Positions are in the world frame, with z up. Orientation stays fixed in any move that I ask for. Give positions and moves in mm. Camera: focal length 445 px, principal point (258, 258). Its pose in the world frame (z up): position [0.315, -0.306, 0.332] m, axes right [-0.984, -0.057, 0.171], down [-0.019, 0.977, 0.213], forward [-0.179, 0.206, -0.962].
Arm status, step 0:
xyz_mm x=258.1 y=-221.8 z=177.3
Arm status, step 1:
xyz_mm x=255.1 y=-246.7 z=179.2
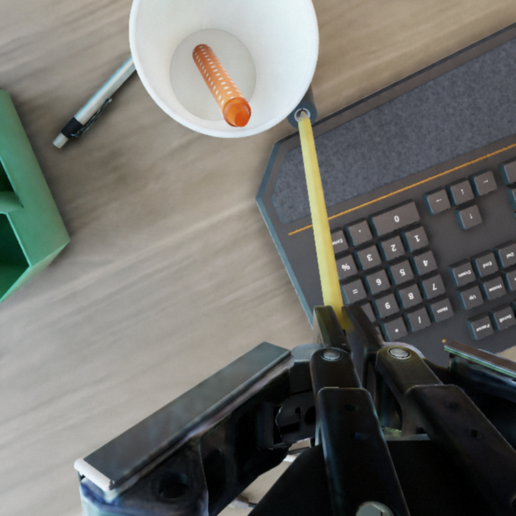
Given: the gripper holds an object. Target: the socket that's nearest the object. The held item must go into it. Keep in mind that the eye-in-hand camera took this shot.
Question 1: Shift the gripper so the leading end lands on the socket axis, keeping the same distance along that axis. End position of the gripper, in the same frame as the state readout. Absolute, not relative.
x=253.0 y=-240.5 z=175.4
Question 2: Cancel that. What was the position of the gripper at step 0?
x=258.1 y=-221.8 z=177.3
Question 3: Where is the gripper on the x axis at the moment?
255.1
